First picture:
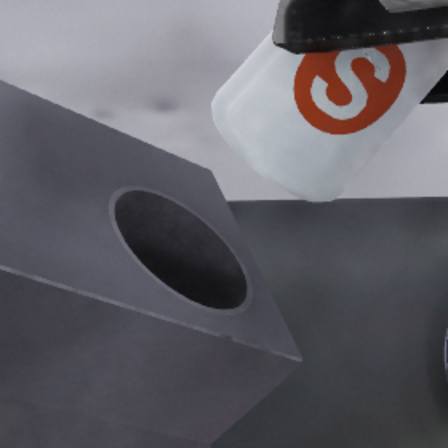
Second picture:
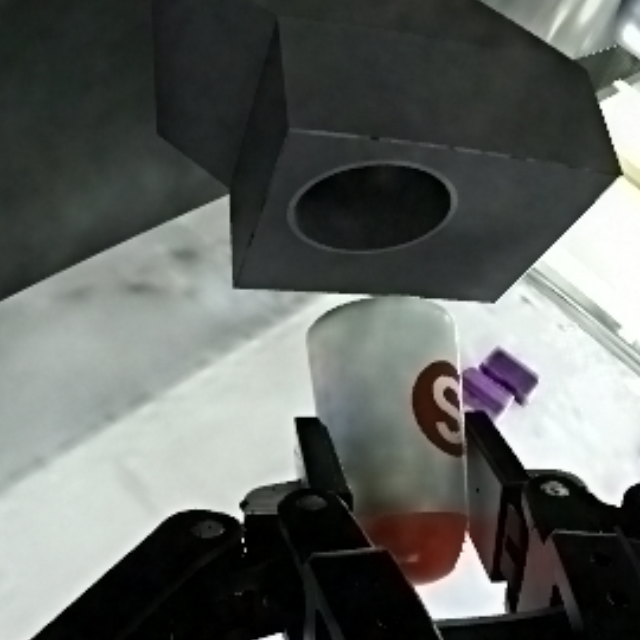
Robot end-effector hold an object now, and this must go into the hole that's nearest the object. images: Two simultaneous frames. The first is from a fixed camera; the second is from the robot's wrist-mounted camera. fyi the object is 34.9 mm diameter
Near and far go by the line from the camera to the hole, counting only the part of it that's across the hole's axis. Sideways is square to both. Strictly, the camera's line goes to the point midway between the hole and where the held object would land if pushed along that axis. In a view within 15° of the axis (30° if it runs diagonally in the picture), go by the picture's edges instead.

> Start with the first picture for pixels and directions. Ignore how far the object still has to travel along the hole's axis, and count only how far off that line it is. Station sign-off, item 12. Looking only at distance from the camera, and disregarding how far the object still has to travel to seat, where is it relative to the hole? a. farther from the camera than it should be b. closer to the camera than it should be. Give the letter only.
a

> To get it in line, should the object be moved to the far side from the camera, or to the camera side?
To the camera side, 1.6 mm.
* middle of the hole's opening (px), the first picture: [182, 247]
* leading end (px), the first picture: [268, 154]
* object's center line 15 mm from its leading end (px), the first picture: [315, 101]
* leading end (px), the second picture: [379, 323]
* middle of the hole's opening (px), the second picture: [372, 211]
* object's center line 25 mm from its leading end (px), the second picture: [391, 428]
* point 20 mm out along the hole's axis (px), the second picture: [382, 282]
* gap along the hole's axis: 30.2 mm
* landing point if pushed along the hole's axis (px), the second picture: [365, 212]
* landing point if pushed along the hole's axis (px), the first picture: [186, 246]

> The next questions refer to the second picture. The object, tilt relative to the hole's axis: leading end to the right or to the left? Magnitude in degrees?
0 degrees

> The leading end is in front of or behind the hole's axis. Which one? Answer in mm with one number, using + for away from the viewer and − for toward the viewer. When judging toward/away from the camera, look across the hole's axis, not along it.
0.1
